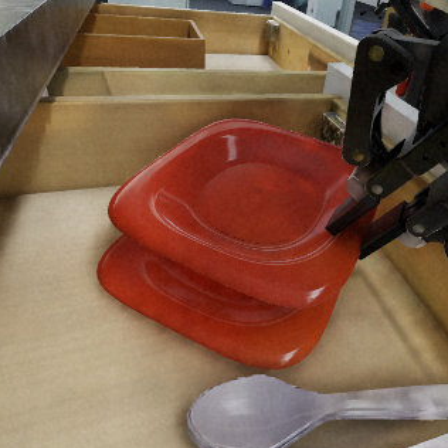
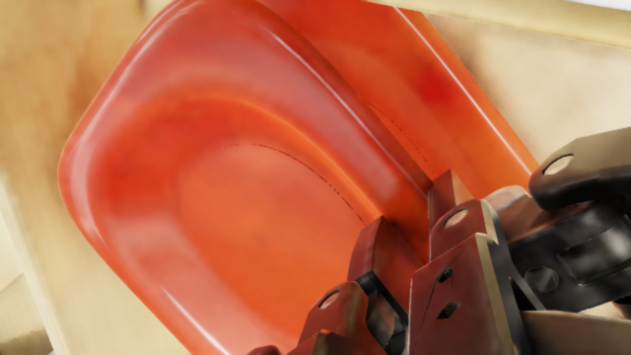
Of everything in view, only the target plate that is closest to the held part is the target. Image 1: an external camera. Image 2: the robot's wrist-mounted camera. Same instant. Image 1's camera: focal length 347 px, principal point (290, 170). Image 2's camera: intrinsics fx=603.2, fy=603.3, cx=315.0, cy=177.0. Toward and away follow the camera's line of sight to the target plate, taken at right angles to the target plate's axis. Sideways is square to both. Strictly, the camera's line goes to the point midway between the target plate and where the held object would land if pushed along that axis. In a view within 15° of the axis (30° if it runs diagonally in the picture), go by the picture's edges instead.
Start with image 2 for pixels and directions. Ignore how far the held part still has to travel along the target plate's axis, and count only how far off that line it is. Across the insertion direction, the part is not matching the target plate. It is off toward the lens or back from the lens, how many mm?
Toward the lens, 10 mm.
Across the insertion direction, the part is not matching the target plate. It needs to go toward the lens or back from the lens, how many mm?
Back from the lens, 10 mm.
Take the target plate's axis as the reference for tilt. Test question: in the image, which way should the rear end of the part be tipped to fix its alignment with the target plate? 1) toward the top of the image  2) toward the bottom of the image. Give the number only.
1
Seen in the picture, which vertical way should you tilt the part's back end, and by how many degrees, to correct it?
Up, 4.4°
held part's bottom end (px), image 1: (259, 199)
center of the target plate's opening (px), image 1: (242, 239)
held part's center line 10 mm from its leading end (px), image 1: (260, 187)
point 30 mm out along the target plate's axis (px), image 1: (244, 207)
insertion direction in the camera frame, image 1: [-0.12, 0.84, 0.53]
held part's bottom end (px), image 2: (280, 248)
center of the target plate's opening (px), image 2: (331, 206)
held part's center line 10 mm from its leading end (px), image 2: (264, 267)
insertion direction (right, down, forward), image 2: [0.54, -0.48, 0.69]
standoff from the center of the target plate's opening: 39 mm
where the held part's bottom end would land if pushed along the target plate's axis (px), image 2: (340, 190)
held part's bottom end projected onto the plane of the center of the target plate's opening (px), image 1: (255, 240)
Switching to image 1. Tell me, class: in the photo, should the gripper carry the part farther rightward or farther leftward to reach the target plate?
It should carry it farther leftward.
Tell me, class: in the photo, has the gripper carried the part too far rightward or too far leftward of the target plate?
It has carried it too far rightward.
